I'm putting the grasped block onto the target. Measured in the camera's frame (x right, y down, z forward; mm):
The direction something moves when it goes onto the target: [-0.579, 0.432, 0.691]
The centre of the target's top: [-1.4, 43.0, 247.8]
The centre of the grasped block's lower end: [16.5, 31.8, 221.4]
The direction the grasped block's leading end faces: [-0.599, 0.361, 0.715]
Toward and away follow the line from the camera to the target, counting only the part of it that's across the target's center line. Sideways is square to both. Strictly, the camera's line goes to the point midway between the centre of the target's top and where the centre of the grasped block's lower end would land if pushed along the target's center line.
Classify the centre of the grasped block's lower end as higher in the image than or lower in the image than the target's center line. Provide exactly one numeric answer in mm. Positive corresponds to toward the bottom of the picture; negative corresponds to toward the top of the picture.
2.7
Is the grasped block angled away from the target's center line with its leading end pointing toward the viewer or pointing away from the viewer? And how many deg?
Away, 1.2°
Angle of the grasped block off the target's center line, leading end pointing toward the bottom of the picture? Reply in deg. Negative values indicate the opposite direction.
-4.3
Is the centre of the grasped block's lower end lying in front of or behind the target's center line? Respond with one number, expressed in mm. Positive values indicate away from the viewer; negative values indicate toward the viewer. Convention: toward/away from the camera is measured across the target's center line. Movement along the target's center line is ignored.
-4.0
